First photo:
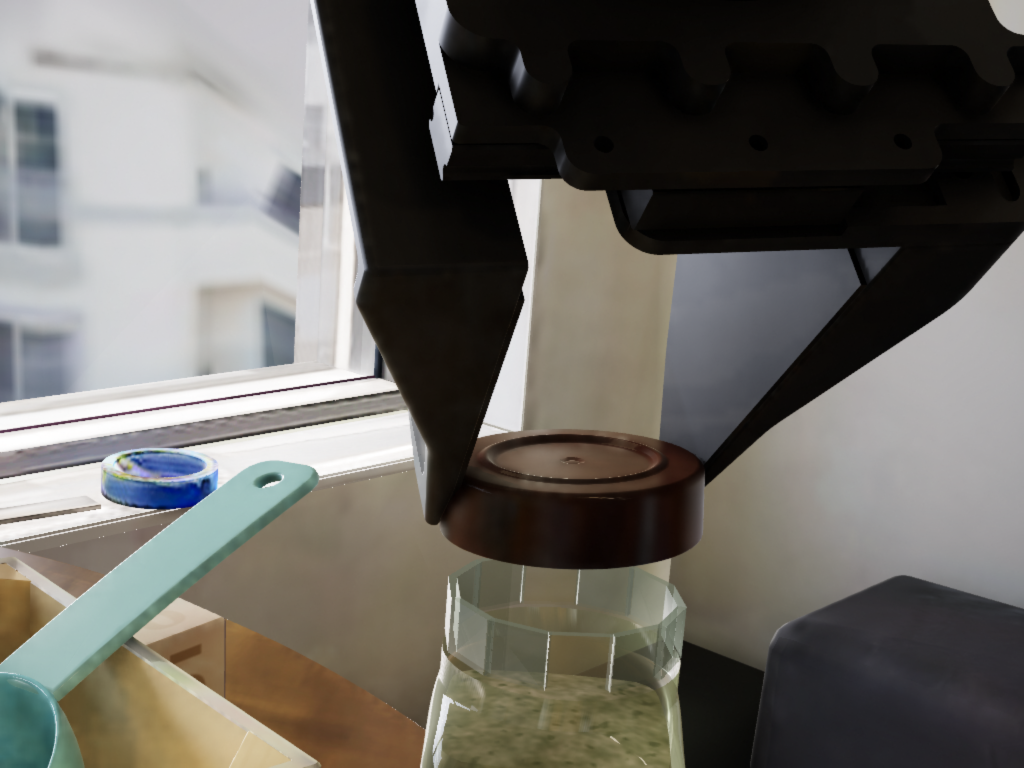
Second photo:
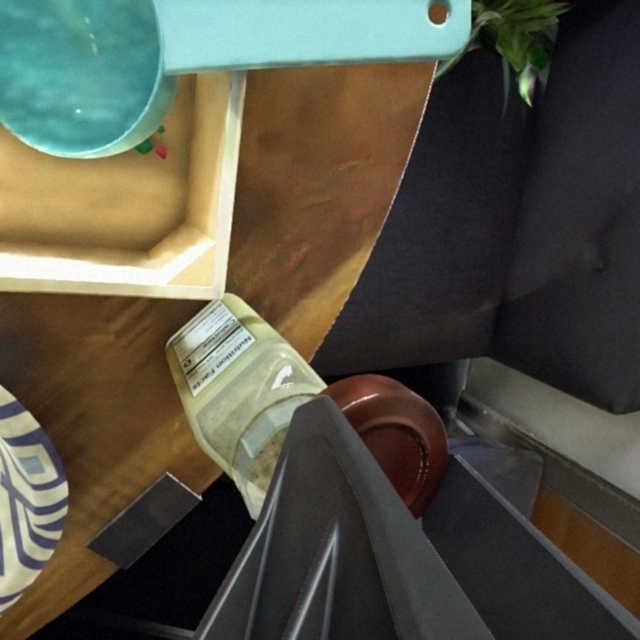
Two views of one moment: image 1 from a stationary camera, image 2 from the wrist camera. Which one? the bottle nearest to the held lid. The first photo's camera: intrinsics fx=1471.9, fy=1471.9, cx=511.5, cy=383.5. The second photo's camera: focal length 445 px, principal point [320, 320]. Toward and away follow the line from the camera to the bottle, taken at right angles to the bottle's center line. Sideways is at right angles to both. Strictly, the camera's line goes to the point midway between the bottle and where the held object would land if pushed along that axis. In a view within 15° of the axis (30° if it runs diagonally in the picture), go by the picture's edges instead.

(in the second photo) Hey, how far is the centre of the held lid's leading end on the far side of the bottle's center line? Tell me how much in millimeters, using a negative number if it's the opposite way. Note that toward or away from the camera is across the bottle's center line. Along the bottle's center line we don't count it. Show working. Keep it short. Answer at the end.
The second photo: leading end at [355, 451], bottle at [309, 472]
The first photo: leading end at [570, 527], bottle at [566, 591]
Let g be the gap along the axis, d the offset away from the second photo's camera, and s the offset to the right in the second photo
s ≈ 13.6 mm
In the second photo it looks 3.1 mm out along the axis: 0.68 g + 0.73 d - 0.05 s = 3.1
In the first photo it looks 10.9 mm out along the axis: 0.94 g - 0.02 d + 0.34 s = 10.9
Solving: g = 6.7 mm, d = -1.0 mm
Answer: -1.0
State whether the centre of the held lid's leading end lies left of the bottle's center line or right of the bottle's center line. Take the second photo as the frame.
right
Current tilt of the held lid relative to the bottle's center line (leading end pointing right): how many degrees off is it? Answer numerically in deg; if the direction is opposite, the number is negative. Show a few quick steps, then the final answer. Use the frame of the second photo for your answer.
Leading end at [355, 451]
10 mm back along its center line: [373, 471]
If it were straight, that would be at [374, 472]
The difference has a component of 0.1 px left
At about 3.96 px/mm, that's 0.1 / 3.96 = 0.0 mm
Its rear end leans asin(0.0 / 10) = 0° that way
Answer: 0
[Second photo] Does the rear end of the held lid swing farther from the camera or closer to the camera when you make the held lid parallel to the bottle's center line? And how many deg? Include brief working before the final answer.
Leading end at [355, 451]
10 mm back along its center line: [373, 471]
If it were straight, that would be at [374, 472]
The difference has a component of 1.8 px closer to the camera
At about 2.79 px/mm, that's 1.8 / 2.79 = 0.6 mm
Its rear end leans asin(0.6 / 10) = 3° that way, so its leading end points farther from the camera
Answer: farther, 3 degrees
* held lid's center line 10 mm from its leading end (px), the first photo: [571, 470]
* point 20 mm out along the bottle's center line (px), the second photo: [341, 520]
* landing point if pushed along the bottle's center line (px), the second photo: [344, 438]
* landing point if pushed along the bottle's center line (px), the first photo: [567, 563]
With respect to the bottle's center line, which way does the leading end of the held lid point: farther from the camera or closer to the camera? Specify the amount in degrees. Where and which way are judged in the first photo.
0 degrees
